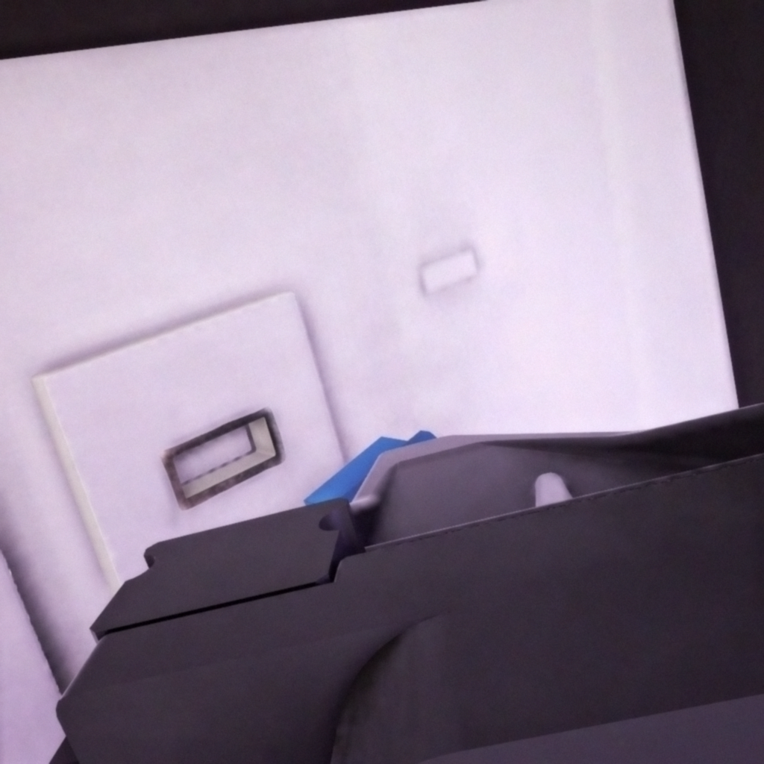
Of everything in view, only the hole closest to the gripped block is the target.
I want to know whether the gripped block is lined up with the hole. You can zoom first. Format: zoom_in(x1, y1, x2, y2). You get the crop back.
zoom_in(110, 320, 450, 660)
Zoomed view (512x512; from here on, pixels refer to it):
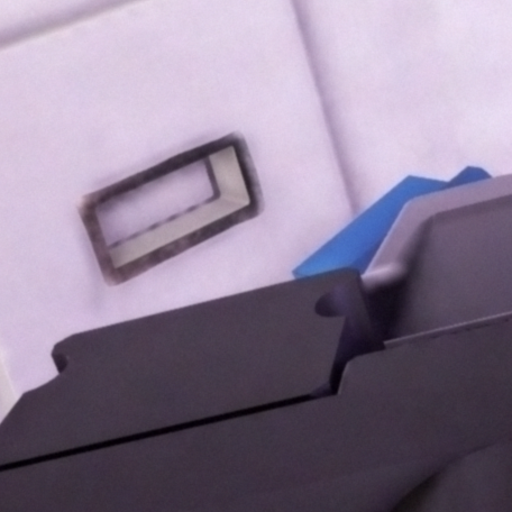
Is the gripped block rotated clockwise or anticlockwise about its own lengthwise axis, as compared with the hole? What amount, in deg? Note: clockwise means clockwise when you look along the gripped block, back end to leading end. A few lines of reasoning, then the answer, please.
Across its leading end, its midline runs from [304, 296] to [420, 198]
Matched to the hole, that would run from [298, 281] to [425, 212]
So it's rolled about 11° anticlockwise
Answer: anticlockwise, 11 deg
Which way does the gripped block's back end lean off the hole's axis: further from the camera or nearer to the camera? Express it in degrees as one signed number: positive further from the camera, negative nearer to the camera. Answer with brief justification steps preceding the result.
If it were straight, the gripped block would be seen about 36° from end-on
It's seen about 37° from end-on
Its back end leans 37 - 36 = 1° further from the camera, so its leading end points nearer to the camera
Answer: 1
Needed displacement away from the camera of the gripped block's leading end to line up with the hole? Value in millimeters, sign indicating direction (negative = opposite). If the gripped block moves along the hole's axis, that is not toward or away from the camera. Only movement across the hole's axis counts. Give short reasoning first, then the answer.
Leading end at [364, 245], hole at [177, 205]
Gap along the axis ≈ 26.9 mm
Pushed straight in, it lands at [242, 217]
Its miss has a component of 66.3 px further from the camera
Scale that way ≈ 7.01 px/mm
Offset = 66.3 / 7.01 = 9.5 mm
Answer: -9.5
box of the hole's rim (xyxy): [92, 142, 254, 272]
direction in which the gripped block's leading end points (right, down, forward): [-0.61, -0.05, 0.79]
